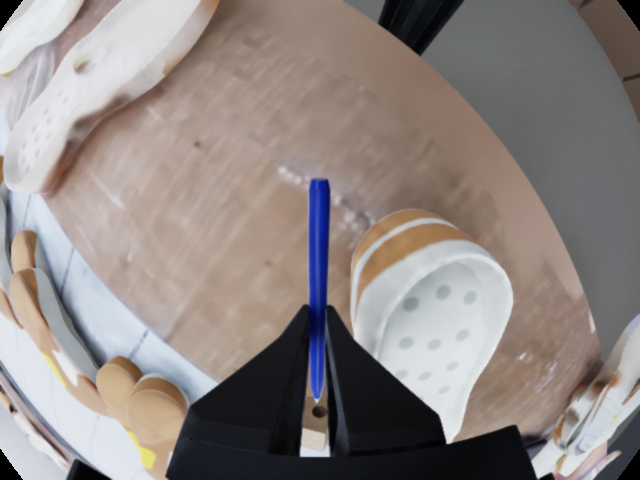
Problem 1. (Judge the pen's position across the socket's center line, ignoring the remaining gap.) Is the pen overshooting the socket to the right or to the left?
left
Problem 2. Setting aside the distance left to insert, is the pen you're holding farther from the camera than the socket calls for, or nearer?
Nearer
